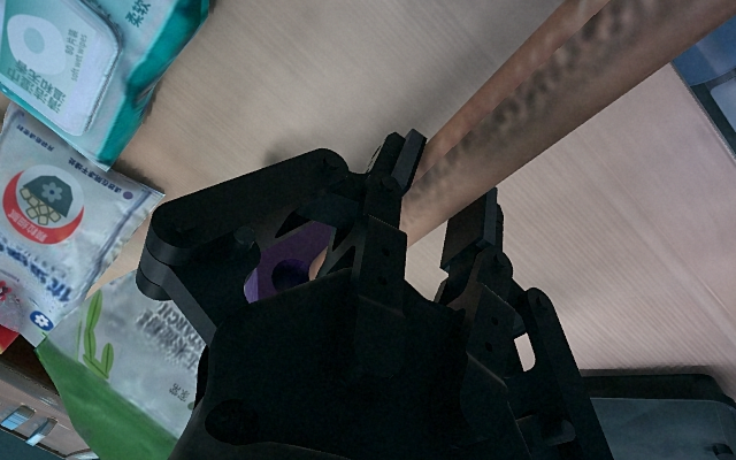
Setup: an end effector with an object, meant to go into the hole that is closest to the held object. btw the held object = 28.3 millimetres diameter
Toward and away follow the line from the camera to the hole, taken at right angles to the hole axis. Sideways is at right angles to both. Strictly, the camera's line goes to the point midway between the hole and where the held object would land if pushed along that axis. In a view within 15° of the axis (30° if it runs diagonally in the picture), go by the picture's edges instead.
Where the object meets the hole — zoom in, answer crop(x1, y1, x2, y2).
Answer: crop(220, 170, 400, 350)
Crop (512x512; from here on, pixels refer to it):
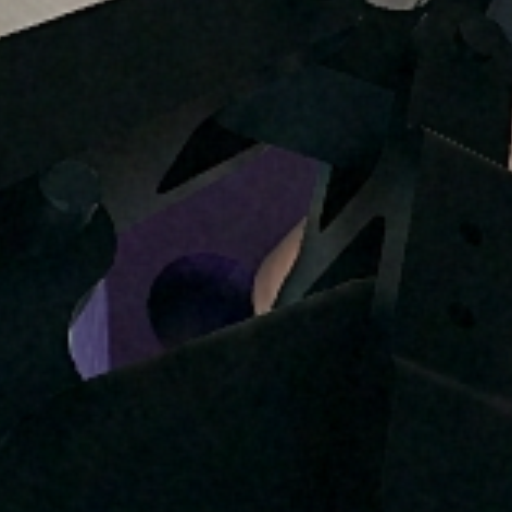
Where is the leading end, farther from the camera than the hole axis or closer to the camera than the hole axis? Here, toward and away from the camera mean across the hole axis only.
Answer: farther
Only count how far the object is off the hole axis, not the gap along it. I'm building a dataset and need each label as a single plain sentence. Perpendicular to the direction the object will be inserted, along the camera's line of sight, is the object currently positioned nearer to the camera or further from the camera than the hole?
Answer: It is positioned further from the camera.
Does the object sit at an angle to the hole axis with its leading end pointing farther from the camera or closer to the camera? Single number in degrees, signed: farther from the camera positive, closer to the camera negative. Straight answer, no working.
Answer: +9
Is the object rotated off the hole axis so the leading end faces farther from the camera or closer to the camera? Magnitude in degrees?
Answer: farther, 9 degrees
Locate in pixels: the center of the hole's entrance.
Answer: [214, 312]
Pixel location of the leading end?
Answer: [312, 302]
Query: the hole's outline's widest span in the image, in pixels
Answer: 137 px
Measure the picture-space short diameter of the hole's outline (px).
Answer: 116 px
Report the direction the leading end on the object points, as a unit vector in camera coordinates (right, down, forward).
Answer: [-0.43, 0.39, 0.81]
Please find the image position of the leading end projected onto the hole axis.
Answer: [226, 296]
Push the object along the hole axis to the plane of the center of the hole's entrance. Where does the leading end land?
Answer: [298, 318]
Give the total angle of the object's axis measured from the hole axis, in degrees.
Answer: 10 degrees
